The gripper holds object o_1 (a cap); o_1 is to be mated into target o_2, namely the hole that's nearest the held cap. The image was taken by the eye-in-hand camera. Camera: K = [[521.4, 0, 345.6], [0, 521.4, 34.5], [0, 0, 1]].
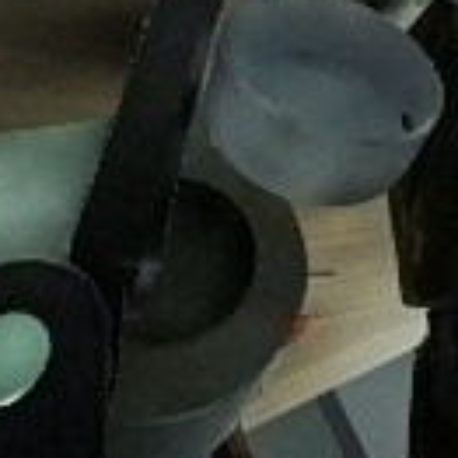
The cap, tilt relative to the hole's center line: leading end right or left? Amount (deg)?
0.1 deg right

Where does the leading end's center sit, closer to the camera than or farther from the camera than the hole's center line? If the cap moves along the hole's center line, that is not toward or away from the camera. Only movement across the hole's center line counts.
Farther

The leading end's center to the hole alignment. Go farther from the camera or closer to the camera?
Closer

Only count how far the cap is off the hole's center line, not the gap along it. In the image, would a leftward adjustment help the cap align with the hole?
Yes

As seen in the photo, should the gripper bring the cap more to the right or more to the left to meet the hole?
It should bring it more to the left.
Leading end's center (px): (309, 120)
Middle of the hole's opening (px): (168, 249)
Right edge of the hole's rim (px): (254, 275)
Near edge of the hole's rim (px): (128, 341)
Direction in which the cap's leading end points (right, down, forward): [-0.33, 0.77, 0.54]
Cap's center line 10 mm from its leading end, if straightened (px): (333, 63)
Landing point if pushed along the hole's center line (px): (248, 261)
